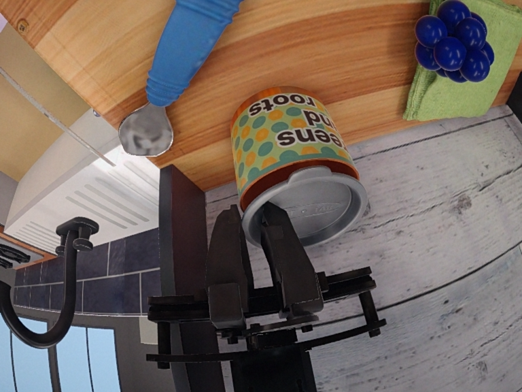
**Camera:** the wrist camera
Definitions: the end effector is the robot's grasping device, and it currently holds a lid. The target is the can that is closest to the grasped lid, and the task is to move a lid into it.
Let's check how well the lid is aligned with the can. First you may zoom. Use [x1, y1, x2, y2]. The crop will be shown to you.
[110, 80, 360, 330]
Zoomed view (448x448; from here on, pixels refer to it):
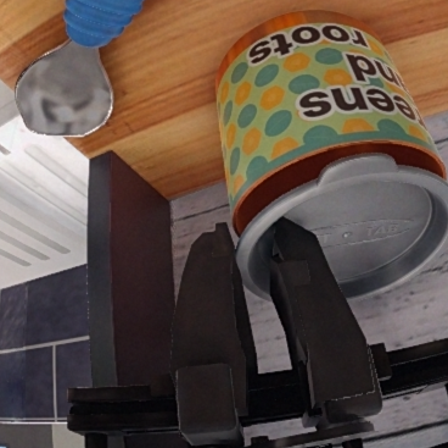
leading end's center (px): (346, 233)
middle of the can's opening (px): (342, 210)
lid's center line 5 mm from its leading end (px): (351, 248)
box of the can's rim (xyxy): [235, 143, 443, 255]
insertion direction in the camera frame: [-0.15, -0.86, 0.49]
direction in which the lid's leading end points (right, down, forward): [-0.14, -0.76, 0.63]
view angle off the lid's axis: 57 deg
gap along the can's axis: 5.7 mm
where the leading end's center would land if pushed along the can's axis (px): (342, 216)
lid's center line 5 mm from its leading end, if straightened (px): (350, 249)

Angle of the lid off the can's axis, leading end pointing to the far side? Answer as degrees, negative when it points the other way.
9

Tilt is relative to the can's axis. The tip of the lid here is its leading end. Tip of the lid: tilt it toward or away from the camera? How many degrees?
Toward, 9°

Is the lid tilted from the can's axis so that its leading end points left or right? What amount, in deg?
2 deg left

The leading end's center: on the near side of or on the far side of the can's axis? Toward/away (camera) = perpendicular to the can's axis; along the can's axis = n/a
far side

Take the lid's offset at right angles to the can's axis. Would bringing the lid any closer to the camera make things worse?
No
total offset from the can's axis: 3.8 mm
